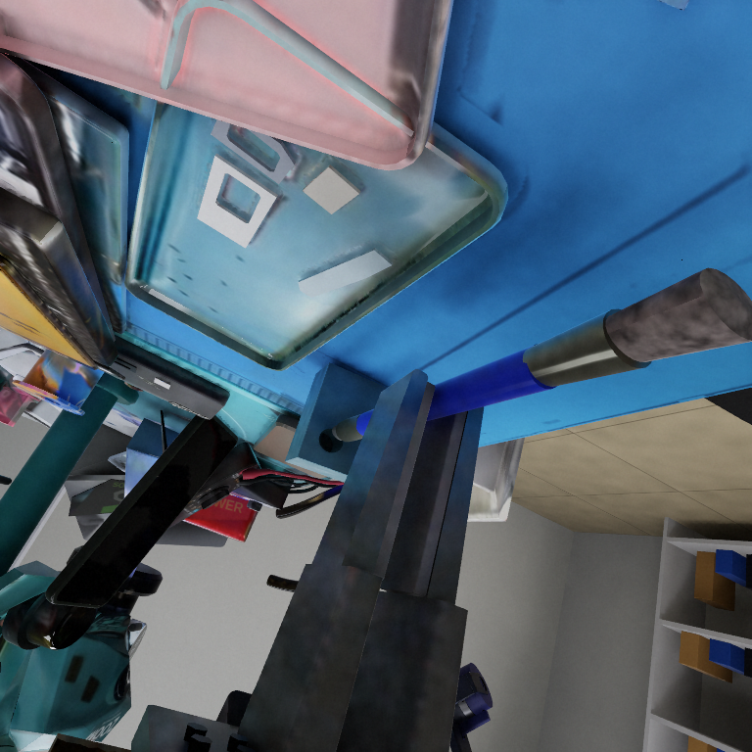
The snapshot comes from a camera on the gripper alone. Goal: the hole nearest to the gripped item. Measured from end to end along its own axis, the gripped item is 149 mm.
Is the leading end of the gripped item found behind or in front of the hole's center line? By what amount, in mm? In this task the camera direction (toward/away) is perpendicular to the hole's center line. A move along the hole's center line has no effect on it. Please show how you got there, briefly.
Leading end at (341, 433), hole at (331, 440)
Gap along the axis ≈ 3.2 mm
Pushed straight in, it lands at (338, 434)
Its miss has a component of 9.0 px away from the viewer
Scale that way ≈ 2.26 px/mm
Offset = 9.0 / 2.26 = 4.0 mm
Final answer: behind, 4.0 mm
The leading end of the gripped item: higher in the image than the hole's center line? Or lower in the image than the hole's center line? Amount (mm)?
higher, 1.5 mm
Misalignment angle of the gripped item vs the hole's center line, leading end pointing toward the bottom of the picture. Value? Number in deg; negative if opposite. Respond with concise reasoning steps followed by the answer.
Leading end at (341, 433)
50 mm back along its center line: (395, 415)
If it were straight, that would be at (395, 412)
The difference has a component of 2.6 px toward the bottom of the picture
At about 3.16 px/mm, that's 2.6 / 3.16 = 0.8 mm
Its tail end leans asin(0.8 / 50) = 1° that way, so its leading end points toward the top of the picture
Final answer: -1
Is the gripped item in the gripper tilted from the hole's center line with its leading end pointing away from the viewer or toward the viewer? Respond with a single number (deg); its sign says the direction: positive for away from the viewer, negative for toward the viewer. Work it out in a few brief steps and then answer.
If it were straight, the gripped item would be seen about 22° from end-on
It's seen about 21° from end-on
Its tail end leans 22 - 21 = 1° toward the viewer, so its leading end points away from the viewer
Final answer: +1
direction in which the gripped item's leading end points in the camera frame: [-0.41, 0.22, 0.88]
